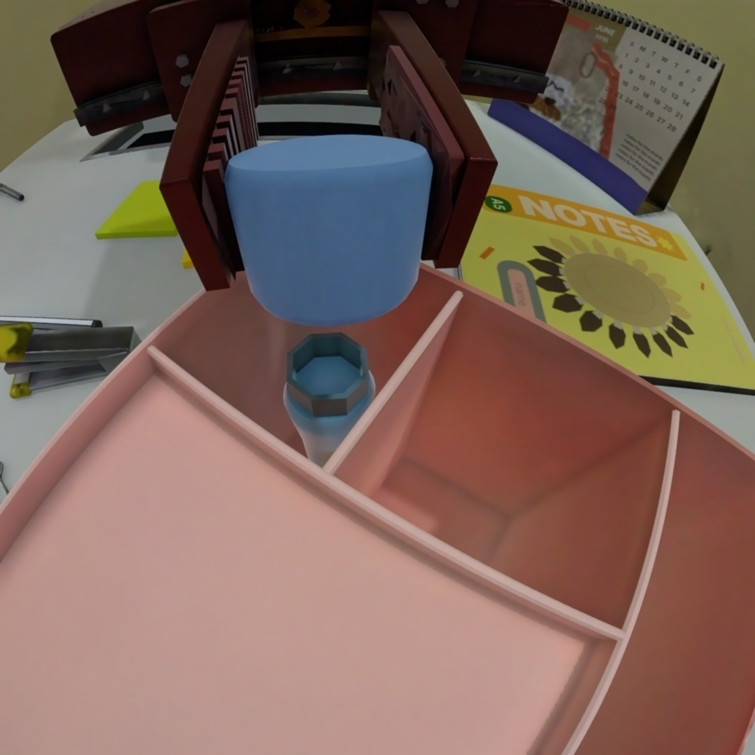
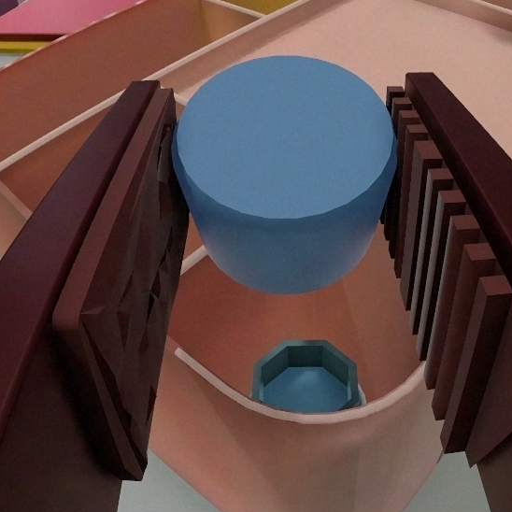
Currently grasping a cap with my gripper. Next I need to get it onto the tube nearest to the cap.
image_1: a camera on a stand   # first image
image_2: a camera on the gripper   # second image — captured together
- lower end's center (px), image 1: (333, 281)
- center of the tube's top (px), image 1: (327, 364)
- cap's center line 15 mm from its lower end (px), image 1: (328, 189)
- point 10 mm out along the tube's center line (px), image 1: (325, 337)
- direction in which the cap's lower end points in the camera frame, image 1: [-0.01, 0.72, 0.69]
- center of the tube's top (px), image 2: (305, 382)
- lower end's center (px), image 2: (287, 221)
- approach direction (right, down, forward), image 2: [0.01, 0.78, 0.62]
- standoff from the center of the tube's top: 3.4 cm
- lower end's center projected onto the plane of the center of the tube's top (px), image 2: (293, 346)
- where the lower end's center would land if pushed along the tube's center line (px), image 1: (337, 392)
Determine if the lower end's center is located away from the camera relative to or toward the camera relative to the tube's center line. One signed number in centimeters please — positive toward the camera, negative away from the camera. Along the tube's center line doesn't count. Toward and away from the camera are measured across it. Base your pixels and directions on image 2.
-0.8
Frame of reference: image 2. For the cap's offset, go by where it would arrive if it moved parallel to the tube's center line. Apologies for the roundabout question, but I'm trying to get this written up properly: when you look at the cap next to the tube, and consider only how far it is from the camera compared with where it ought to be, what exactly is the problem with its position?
It's too far from the camera
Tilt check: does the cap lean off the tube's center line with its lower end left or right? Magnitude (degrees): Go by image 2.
0.9 deg left
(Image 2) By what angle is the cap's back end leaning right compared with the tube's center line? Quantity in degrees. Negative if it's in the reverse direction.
0.9
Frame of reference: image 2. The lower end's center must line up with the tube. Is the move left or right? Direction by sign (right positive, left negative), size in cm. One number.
0.2
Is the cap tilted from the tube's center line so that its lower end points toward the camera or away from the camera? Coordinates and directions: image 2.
away
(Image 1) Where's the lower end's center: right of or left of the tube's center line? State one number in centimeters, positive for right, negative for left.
0.2
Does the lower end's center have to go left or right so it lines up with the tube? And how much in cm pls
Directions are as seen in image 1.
0.2 cm left
